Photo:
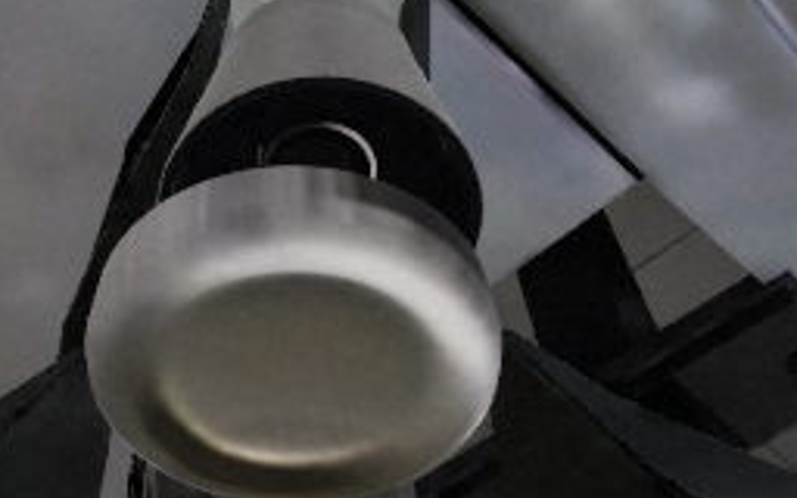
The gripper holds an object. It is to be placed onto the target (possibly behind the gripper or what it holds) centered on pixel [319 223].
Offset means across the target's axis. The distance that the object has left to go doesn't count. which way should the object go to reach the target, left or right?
right
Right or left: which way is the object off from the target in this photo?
It's off to the left.
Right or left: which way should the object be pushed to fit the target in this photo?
It should be pushed to the right.
